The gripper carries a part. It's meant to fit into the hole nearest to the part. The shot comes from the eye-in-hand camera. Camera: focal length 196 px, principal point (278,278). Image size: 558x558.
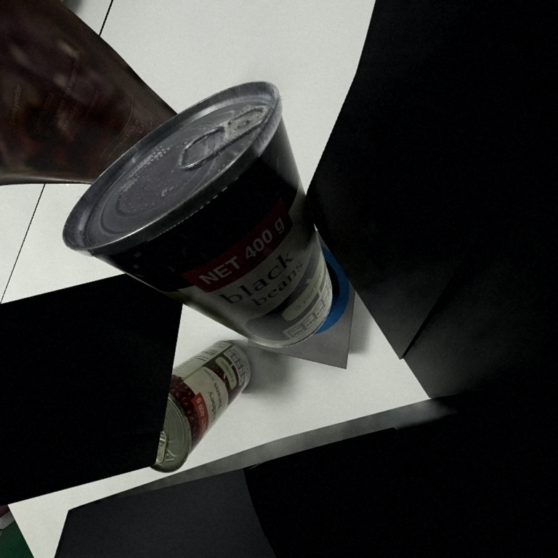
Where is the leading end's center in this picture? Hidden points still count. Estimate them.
(282,297)

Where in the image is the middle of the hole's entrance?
(299,289)

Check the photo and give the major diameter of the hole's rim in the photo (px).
77

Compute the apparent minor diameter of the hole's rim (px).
74

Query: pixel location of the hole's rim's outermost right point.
(339,290)

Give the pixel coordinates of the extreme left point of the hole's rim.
(264,288)

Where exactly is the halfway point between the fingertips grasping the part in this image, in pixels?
(237,240)

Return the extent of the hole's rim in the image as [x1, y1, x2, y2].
[264, 251, 339, 326]

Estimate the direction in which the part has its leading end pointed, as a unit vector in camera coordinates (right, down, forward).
[0.35, 0.49, 0.79]

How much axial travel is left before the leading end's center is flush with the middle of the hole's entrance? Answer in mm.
Can't tell exactly from nearly end-on: about 49 to 70 mm. A side view would settle it.

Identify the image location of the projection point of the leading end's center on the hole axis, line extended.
(283,297)

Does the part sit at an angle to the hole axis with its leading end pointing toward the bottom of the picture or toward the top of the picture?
Down

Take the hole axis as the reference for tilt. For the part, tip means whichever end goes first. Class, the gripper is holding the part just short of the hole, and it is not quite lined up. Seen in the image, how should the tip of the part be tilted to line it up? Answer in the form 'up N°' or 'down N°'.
up 33°

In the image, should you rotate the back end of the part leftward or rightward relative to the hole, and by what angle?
Rightward, 6°
